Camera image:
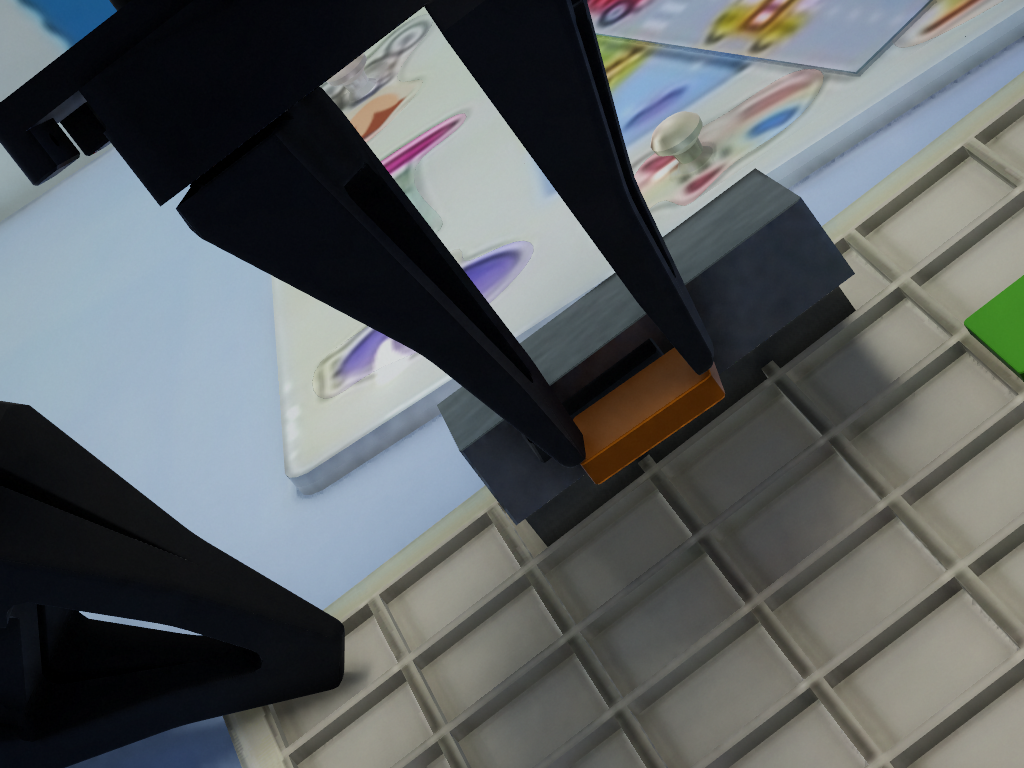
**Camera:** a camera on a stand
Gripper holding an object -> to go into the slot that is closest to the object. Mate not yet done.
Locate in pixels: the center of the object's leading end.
(641, 385)

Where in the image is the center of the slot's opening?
(597, 400)

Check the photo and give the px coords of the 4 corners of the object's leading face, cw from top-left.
(571, 418), (695, 331), (711, 353), (587, 439)

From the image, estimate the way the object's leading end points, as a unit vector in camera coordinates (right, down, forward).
[-0.03, -0.28, 0.96]

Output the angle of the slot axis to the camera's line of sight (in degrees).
14.5°

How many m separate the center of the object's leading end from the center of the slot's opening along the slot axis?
Can't tell exactly from nearly end-on: about 0.0000 to 0.0260 m. A side view would help.

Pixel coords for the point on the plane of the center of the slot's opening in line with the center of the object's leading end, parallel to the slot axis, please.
(636, 380)

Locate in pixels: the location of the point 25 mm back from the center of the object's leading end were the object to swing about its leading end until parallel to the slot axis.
(666, 416)

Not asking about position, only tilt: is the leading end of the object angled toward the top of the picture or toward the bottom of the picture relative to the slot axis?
Up

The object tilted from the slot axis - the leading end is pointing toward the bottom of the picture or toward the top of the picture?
Up

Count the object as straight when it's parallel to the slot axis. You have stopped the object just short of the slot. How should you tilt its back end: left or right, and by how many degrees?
Right, 5.1°

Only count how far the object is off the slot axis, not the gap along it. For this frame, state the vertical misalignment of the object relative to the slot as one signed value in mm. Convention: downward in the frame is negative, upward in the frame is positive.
+3.4 mm

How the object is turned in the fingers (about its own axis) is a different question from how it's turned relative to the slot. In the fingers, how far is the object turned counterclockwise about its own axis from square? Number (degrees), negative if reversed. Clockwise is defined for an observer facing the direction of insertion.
-1.4
